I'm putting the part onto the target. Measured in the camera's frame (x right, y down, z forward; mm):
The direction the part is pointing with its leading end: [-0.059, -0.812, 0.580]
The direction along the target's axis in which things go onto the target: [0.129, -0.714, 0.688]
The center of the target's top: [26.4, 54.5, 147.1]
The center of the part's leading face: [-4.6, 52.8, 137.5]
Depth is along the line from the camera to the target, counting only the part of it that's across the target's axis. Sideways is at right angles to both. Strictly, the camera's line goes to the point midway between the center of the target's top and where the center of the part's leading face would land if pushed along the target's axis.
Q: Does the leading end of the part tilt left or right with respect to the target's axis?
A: left
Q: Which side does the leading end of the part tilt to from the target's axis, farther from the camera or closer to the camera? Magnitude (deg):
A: 9° closer
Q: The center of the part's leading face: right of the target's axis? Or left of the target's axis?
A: left
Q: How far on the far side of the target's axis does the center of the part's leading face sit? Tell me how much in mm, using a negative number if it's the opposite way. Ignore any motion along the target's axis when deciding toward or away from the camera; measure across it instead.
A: -8.8
